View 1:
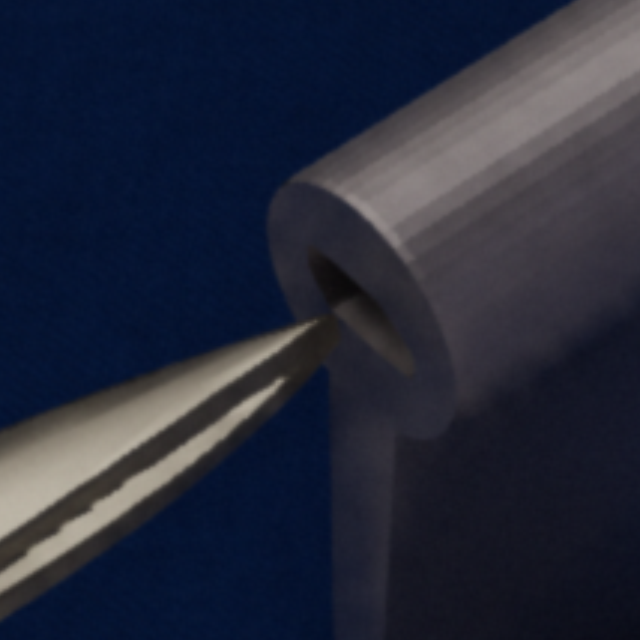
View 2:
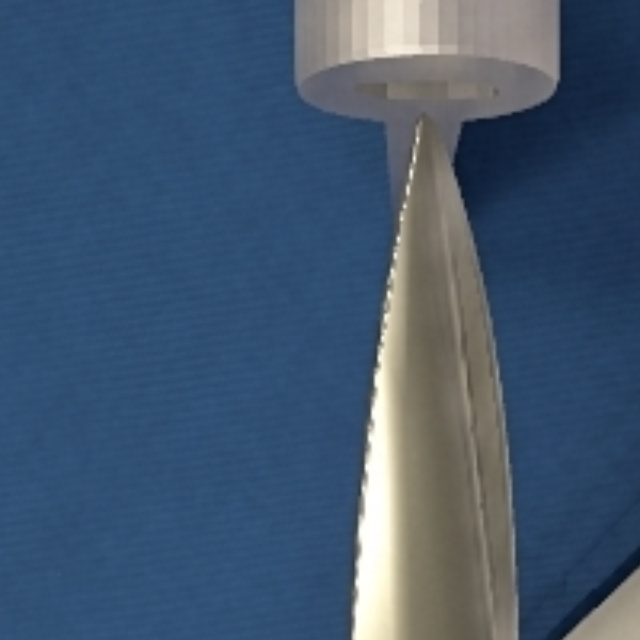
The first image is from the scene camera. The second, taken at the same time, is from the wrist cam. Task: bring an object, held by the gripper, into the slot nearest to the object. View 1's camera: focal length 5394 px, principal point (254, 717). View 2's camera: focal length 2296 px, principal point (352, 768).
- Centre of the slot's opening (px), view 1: (360, 311)
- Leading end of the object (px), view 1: (338, 326)
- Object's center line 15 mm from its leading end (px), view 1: (140, 436)
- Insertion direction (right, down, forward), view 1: [0.77, -0.52, 0.37]
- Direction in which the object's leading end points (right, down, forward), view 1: [0.77, -0.45, 0.45]
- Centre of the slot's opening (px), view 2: (426, 90)
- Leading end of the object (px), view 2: (427, 116)
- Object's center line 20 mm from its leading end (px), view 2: (430, 408)
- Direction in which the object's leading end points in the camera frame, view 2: [-0.01, -1.00, 0.08]
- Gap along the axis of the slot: 1.7 mm
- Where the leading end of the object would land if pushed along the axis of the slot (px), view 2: (427, 90)
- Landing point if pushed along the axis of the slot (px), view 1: (361, 312)

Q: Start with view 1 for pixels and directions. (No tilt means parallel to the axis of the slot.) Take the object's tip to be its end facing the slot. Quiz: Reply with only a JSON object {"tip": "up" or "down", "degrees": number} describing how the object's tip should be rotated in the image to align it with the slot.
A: {"tip": "up", "degrees": 3}

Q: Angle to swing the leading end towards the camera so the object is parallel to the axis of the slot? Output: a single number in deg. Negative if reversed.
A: +5

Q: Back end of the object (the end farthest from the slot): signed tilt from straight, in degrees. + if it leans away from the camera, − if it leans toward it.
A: -5°
